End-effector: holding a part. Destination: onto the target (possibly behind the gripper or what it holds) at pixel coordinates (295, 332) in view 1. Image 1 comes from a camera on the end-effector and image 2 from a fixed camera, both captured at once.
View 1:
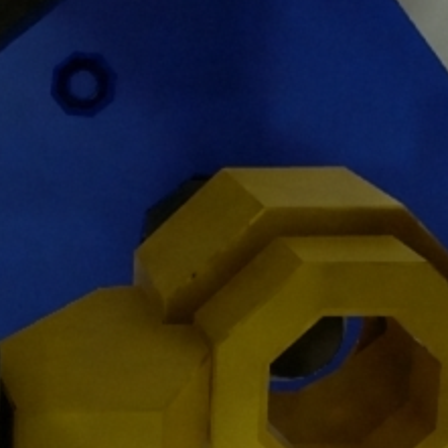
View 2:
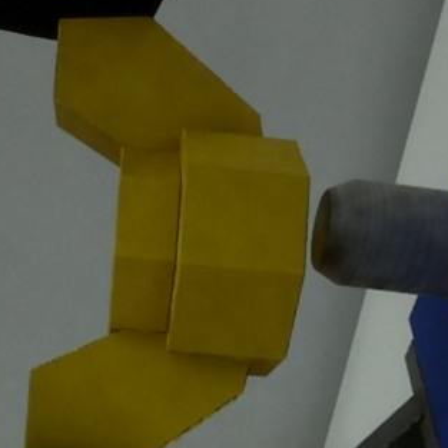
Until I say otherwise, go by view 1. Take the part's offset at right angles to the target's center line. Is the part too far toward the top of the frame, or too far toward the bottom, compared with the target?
Too far toward the top
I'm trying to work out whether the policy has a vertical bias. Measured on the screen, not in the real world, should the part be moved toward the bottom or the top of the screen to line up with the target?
Bottom
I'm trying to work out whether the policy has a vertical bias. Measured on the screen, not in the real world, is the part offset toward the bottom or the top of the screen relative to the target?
Top
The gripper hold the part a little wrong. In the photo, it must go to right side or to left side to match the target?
Right side
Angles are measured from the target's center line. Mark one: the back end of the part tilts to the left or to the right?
left
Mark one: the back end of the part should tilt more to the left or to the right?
right
